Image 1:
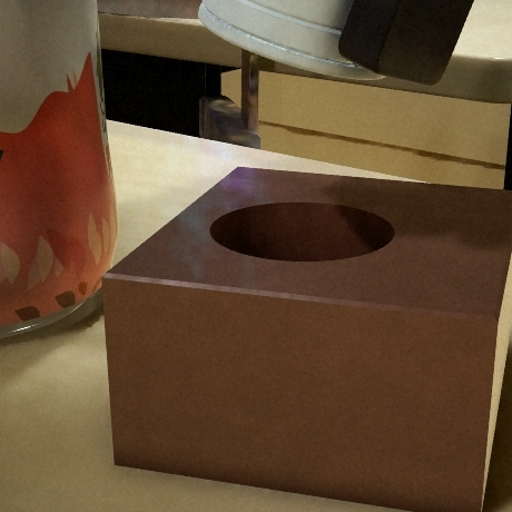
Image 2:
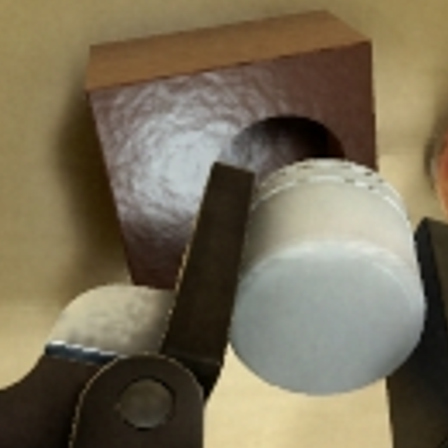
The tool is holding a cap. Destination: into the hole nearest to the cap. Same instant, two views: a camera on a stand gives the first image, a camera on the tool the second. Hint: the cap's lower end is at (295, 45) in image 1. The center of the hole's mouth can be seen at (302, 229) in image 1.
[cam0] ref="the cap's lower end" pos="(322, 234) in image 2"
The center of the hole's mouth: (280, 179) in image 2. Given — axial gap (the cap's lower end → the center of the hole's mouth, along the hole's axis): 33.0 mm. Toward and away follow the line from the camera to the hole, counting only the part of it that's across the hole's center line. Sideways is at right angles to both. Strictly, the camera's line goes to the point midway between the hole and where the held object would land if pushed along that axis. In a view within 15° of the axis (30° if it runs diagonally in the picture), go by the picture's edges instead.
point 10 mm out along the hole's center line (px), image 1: (303, 174)
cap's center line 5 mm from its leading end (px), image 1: (303, 14)
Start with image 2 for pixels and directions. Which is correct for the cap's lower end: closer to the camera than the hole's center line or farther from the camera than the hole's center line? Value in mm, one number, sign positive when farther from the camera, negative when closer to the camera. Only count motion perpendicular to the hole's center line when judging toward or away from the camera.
-5.6
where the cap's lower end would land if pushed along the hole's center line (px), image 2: (277, 157)
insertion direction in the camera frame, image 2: [-0.32, -0.34, 0.88]
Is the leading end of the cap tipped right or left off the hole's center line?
right
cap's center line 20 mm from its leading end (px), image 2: (326, 312)
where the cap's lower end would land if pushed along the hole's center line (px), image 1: (293, 240)
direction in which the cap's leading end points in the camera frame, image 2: [-0.05, -0.39, 0.92]
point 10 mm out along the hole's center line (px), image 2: (291, 200)
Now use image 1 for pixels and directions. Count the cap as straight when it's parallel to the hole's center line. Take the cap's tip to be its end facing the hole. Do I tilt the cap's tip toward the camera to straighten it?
Yes.
